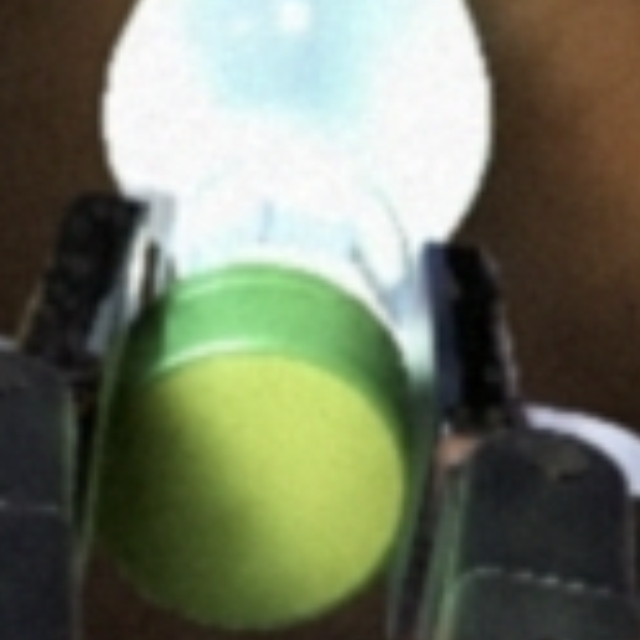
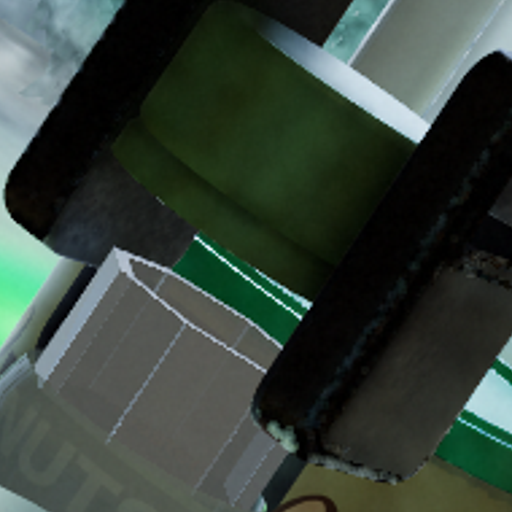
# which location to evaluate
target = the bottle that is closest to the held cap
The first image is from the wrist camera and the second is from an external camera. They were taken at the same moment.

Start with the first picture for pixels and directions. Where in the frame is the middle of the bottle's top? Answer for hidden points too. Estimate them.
(280, 352)
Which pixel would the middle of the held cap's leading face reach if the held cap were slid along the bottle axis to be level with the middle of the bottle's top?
(262, 367)
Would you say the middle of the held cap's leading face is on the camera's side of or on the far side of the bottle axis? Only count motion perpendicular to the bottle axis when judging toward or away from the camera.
Far side
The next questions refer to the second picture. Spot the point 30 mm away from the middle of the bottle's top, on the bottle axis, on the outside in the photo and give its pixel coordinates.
(415, 31)
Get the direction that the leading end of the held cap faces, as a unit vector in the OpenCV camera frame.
[-0.57, 0.82, 0.07]
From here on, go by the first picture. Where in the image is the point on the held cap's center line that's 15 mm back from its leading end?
(251, 485)
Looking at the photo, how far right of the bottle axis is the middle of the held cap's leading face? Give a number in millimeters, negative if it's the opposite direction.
-2
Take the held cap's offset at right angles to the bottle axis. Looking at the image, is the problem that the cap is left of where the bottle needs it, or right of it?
It's left of it.
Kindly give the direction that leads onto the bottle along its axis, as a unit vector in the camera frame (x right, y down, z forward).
[-0.04, -0.36, 0.93]
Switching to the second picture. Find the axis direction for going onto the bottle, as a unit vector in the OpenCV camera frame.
[-0.56, 0.82, 0.08]
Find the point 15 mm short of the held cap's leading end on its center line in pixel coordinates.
(344, 94)
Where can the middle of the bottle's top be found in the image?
(219, 322)
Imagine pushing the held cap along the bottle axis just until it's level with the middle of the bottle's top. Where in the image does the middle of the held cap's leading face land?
(197, 309)
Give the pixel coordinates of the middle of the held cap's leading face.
(245, 238)
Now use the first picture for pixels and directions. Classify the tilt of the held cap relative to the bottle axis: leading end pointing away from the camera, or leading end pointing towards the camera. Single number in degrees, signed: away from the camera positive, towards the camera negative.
+1
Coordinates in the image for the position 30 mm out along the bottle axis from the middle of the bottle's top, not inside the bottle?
(267, 520)
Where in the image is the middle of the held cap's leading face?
(258, 403)
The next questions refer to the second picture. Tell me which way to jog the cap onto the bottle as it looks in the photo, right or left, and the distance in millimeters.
Right, 2 millimeters
